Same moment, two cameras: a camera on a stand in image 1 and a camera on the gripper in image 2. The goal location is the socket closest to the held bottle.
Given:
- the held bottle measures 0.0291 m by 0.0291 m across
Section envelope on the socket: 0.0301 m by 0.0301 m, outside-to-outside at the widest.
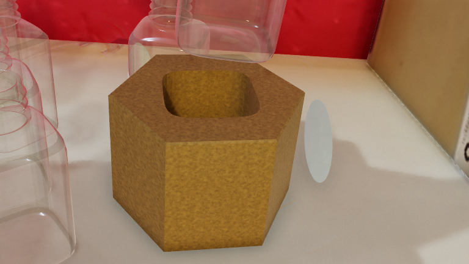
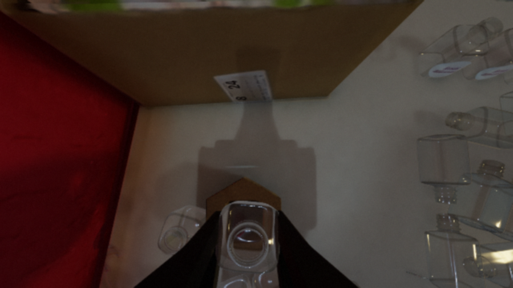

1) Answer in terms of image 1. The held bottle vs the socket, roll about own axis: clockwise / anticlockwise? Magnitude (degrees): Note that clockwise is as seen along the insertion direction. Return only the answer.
Clockwise, 5.6°
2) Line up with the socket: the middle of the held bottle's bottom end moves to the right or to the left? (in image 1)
Left
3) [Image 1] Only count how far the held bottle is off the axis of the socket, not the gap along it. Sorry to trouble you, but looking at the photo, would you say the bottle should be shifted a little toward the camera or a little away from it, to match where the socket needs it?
away
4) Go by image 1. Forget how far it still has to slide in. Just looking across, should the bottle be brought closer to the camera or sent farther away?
farther away
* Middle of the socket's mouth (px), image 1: (209, 92)
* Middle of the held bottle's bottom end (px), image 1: (222, 41)
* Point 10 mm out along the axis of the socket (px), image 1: (211, 64)
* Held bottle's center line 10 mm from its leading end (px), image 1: (228, 10)
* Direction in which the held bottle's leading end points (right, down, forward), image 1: [-0.17, 0.82, 0.55]
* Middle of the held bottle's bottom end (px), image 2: (249, 224)
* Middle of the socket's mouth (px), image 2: (243, 221)
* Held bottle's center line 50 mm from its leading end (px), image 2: (248, 242)
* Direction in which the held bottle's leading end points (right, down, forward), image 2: [-0.02, 0.23, 0.97]
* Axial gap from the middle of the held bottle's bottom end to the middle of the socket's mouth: 20.3 mm
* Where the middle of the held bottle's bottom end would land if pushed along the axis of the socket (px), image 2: (250, 218)
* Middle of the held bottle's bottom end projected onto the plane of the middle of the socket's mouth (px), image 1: (218, 100)
